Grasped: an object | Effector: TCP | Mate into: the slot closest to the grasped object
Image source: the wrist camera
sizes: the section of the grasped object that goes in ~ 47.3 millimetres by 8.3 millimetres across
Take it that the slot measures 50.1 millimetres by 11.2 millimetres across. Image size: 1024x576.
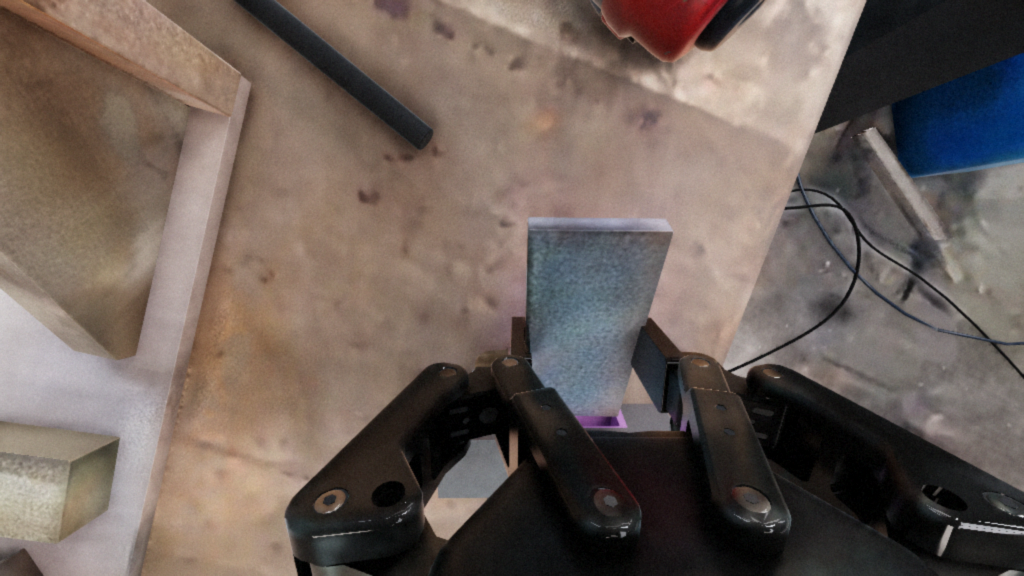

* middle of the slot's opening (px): [568, 418]
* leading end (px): [569, 409]
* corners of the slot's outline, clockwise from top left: [519, 409], [613, 410], [620, 426], [520, 426]
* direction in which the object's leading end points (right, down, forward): [0.00, 0.76, 0.65]
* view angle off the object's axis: 33°
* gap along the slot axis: 0.60 cm
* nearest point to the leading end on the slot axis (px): [570, 409]
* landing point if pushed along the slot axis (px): [568, 418]

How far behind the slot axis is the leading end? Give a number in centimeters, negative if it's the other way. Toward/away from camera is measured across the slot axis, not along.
-0.02

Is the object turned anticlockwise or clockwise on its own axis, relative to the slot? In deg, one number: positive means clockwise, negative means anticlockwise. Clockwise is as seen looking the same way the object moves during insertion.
2

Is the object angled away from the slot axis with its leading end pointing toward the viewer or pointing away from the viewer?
away

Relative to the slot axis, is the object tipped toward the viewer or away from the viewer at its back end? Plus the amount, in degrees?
toward, 13°
